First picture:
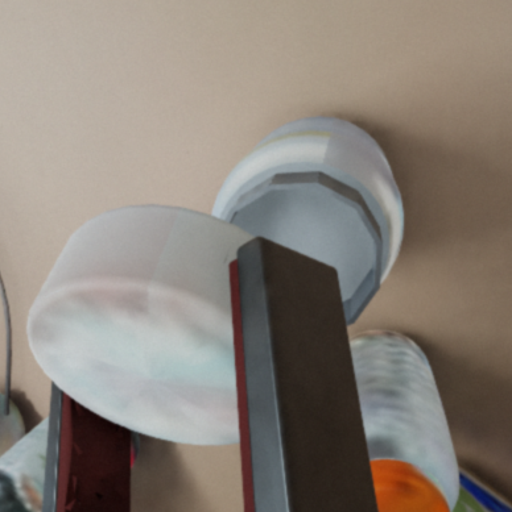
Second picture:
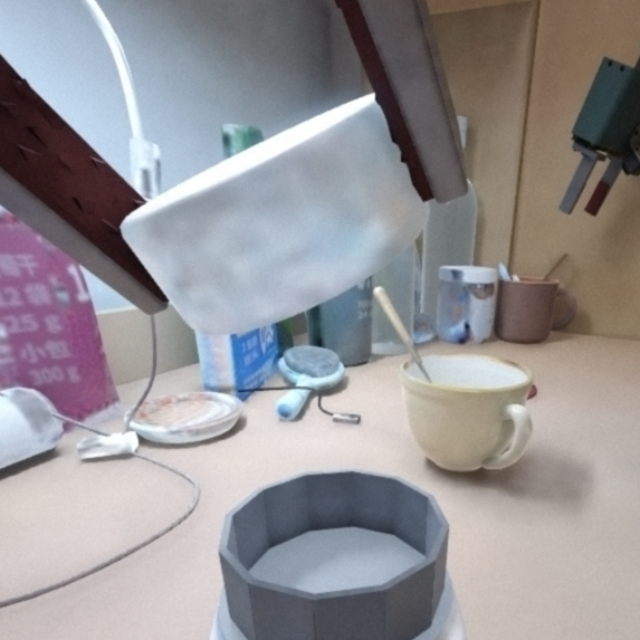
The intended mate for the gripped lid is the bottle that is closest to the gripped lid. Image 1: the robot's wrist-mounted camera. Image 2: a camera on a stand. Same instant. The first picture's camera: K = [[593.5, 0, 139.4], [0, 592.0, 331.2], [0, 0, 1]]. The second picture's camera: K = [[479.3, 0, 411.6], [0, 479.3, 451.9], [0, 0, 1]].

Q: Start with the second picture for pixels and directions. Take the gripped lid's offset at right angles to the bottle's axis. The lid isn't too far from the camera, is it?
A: Yes, it is.
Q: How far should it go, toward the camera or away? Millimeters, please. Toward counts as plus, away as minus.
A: +20 mm
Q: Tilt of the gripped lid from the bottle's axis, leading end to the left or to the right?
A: Right
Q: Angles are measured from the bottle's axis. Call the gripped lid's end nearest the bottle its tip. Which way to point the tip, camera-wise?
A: Toward the camera.
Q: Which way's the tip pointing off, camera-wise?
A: Away from the camera.
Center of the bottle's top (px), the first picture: (293, 266)
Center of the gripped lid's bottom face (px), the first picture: (179, 299)
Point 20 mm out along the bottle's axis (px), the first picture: (286, 293)
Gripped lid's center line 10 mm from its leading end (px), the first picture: (166, 337)
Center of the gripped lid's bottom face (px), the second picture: (308, 263)
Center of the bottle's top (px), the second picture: (336, 520)
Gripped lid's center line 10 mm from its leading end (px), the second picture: (282, 212)
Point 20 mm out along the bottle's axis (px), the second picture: (332, 429)
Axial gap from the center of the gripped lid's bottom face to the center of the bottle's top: 47 mm
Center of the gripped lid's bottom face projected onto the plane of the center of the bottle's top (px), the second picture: (320, 474)
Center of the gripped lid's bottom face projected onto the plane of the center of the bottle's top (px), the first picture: (222, 237)
